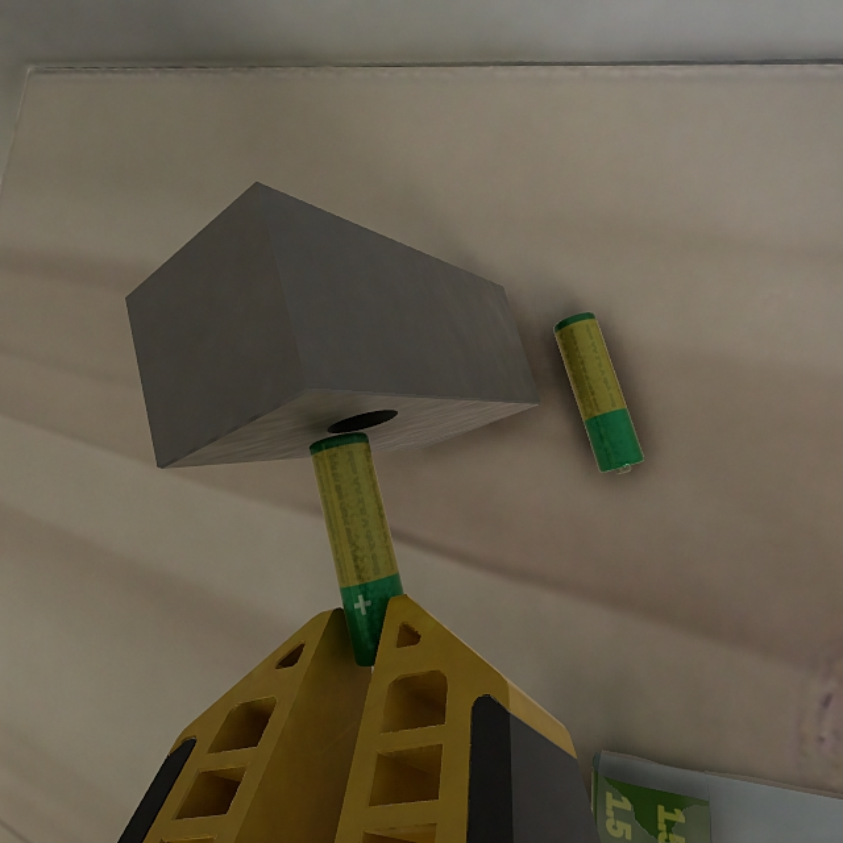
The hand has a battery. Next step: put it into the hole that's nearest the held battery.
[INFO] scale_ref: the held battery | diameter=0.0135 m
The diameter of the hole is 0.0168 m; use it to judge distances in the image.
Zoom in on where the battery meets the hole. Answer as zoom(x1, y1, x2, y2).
zoom(140, 300, 480, 640)
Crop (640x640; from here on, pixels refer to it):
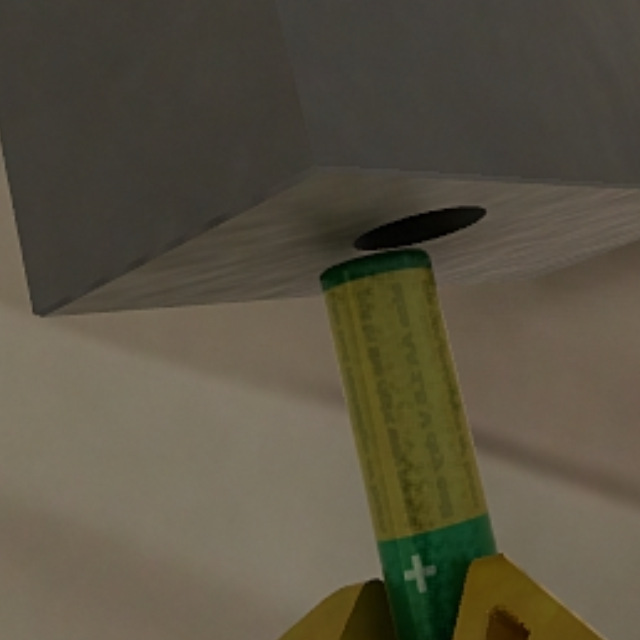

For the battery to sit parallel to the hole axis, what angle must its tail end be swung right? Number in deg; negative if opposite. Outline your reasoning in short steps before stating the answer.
Leading end at (372, 258)
30 mm back along its center line: (427, 504)
If it were straight, that would be at (434, 503)
The difference has a component of 6.6 px left
At about 8.67 px/mm, that's 6.6 / 8.67 = 0.8 mm
Its tail end leans asin(0.8 / 30) = 2° that way, so its leading end points right
Final answer: 2

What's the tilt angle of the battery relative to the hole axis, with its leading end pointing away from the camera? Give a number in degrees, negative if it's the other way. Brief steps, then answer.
If it were straight, the battery would be seen about 79° from end-on
It's seen about 80° from end-on
Its tail end leans 80 - 79 = 1° farther from the camera, so its leading end points closer to the camera
Final answer: -1

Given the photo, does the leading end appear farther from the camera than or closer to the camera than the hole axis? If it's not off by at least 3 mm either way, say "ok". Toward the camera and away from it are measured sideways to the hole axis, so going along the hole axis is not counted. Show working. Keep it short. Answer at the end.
Leading end at (372, 258), hole at (420, 229)
Gap along the axis ≈ 2.0 mm
Pushed straight in, it lands at (368, 242)
Its miss has a component of 0.1 px closer to the camera
Scale that way ≈ 1.69 px/mm
Offset = 0.1 / 1.69 = 0.1 mm
Final answer: ok

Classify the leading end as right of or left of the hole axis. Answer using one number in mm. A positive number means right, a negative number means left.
-6.5

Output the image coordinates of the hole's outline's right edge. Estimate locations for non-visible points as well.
(487, 212)

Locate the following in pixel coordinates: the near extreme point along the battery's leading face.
(368, 248)

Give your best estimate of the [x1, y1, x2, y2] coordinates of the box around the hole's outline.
[352, 206, 486, 250]

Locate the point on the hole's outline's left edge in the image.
(352, 246)

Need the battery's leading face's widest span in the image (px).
112 px

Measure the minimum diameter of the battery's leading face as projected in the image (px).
19 px

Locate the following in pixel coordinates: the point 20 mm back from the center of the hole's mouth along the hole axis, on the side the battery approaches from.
(461, 387)

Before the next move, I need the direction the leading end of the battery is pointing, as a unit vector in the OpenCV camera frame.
[-0.24, -0.96, 0.16]

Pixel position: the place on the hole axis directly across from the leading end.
(424, 244)
